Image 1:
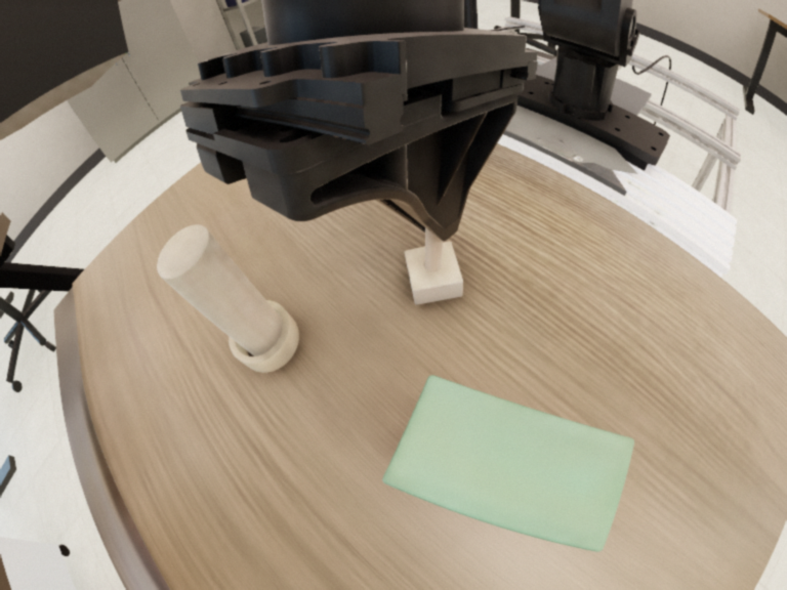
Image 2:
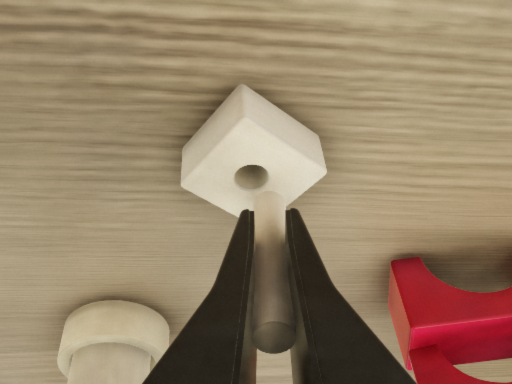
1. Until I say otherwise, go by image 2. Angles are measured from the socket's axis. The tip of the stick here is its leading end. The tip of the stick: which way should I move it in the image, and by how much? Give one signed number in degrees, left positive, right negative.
2.5°
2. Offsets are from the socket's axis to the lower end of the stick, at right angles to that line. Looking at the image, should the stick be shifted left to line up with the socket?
Yes
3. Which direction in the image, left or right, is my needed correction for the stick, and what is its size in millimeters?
Left, 4 mm
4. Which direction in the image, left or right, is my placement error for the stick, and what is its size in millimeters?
Right, 4 mm
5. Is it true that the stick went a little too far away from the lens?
Yes
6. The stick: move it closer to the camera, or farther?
Closer
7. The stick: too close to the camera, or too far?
Too far
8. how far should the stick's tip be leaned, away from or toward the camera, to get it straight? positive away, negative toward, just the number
-12.4°
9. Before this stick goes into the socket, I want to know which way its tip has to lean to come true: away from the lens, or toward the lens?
Toward the lens
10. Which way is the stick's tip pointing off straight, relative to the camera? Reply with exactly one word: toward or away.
away
